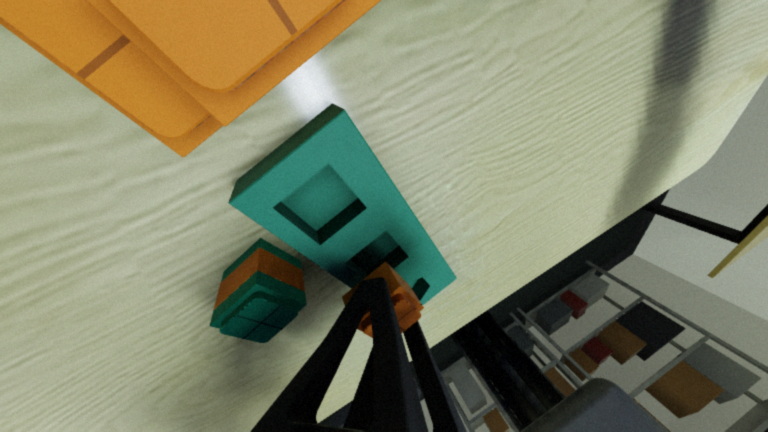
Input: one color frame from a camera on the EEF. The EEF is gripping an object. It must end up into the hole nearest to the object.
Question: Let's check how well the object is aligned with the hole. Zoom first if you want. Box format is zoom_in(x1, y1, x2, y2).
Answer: zoom_in(280, 200, 430, 350)
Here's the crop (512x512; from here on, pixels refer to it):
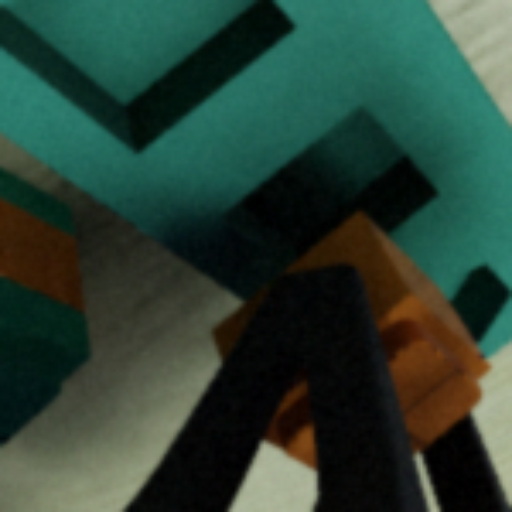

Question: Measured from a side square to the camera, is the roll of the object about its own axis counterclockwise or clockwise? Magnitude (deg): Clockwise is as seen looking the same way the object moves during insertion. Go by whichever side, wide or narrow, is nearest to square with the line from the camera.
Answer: 16° counterclockwise

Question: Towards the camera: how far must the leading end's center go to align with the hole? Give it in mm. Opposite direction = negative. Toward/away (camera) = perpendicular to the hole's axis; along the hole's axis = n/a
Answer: 6

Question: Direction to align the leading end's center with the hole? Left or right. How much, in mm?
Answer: 9 mm right

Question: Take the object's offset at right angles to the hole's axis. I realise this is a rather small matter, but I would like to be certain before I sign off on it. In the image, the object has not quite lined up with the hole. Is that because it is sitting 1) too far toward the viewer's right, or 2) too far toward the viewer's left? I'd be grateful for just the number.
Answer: 2

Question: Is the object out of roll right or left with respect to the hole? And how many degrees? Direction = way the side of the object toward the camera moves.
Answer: 0°
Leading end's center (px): (333, 307)
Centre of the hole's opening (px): (336, 205)
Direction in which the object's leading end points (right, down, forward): [-0.40, -0.49, 0.78]
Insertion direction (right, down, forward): [-0.38, -0.49, 0.78]
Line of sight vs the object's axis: 53°

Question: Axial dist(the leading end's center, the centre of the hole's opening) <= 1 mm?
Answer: No
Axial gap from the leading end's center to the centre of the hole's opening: 16 mm
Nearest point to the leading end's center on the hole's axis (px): (369, 263)
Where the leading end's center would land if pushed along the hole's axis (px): (304, 246)
